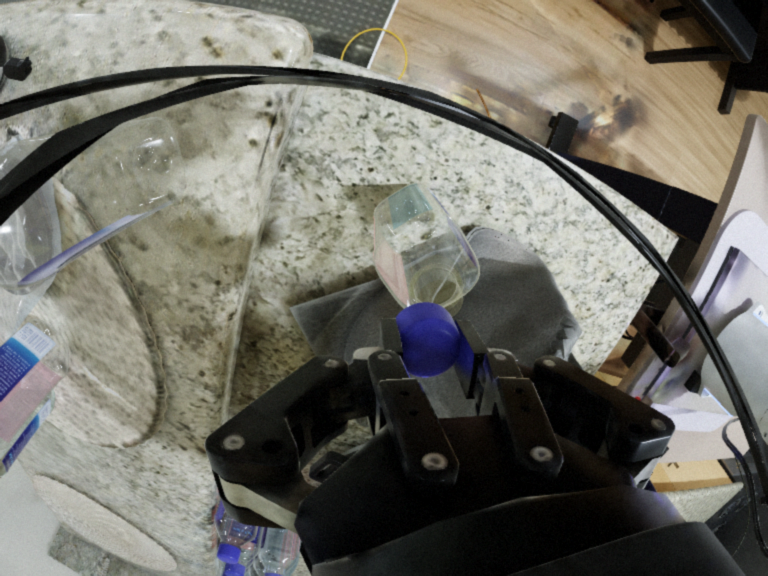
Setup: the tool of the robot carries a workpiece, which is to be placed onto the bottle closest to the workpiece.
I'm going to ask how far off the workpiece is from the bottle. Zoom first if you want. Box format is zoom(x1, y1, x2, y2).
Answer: zoom(340, 230, 520, 410)
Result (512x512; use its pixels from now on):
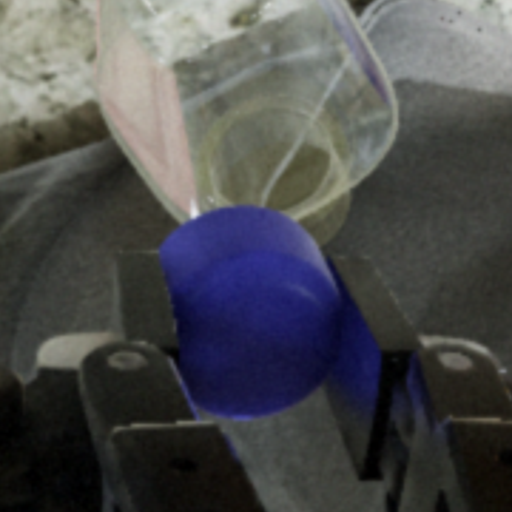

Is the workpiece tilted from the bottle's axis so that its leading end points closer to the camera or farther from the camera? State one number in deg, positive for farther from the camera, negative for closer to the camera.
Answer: 3

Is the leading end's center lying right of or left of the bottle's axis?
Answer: left
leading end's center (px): (235, 288)
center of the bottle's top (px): (285, 202)
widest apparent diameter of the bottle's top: 134 px
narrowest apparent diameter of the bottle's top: 115 px
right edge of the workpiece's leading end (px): (323, 262)
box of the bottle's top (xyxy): [217, 141, 351, 260]
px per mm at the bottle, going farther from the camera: 4.6
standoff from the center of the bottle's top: 22.7 mm
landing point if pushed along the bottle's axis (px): (222, 222)
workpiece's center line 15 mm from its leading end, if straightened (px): (245, 339)
